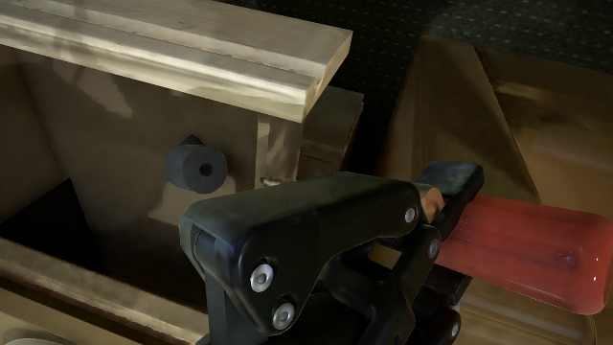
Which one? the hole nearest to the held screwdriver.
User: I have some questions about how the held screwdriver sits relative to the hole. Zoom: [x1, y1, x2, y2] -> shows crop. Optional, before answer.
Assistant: [190, 110, 310, 230]
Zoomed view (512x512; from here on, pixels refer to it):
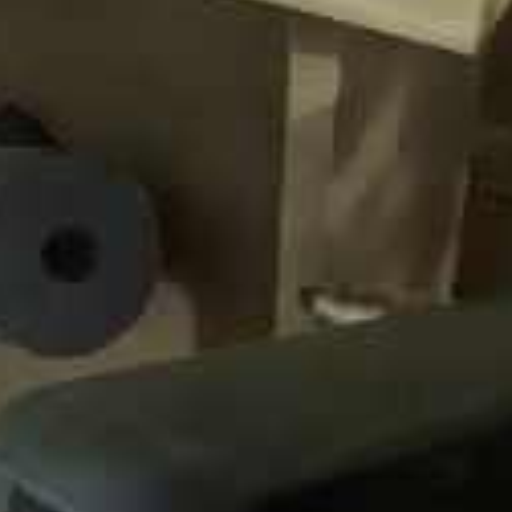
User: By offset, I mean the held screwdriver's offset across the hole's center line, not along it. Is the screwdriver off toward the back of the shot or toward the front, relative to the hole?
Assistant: Toward the front
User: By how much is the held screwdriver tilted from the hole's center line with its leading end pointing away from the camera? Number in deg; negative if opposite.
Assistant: 0
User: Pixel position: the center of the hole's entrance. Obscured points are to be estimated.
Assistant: (69,255)
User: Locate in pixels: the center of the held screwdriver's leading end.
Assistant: (299,294)
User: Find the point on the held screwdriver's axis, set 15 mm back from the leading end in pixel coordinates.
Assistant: (353,307)
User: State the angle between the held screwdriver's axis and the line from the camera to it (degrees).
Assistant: 35 degrees
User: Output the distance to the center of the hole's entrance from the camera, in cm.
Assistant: 32.2 cm
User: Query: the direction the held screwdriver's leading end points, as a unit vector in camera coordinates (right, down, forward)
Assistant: [-0.66, -0.13, 0.74]
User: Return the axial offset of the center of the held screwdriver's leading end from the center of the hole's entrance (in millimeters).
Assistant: 96 mm
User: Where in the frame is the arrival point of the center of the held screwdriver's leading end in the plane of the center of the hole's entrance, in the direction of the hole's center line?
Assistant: (44,250)
